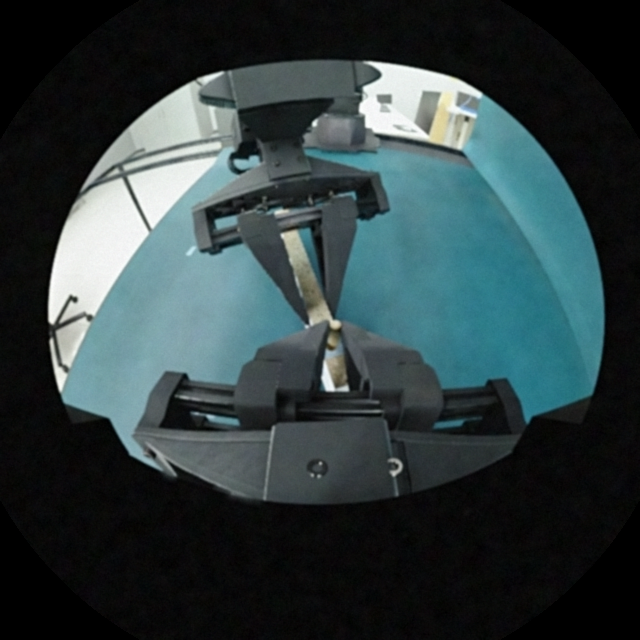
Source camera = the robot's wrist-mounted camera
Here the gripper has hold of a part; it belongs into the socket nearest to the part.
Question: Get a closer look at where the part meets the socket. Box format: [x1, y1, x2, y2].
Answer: [290, 290, 390, 390]
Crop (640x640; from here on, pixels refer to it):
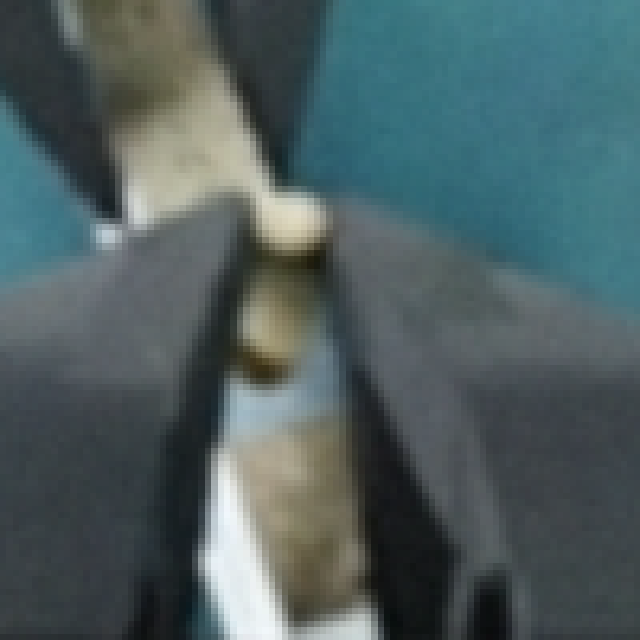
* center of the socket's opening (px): (264, 362)
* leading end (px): (281, 334)
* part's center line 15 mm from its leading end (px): (288, 270)
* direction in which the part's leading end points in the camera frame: [0.00, 0.53, 0.85]
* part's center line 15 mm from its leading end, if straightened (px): (287, 268)
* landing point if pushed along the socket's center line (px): (279, 357)
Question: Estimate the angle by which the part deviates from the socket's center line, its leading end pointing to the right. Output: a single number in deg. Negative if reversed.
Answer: 0
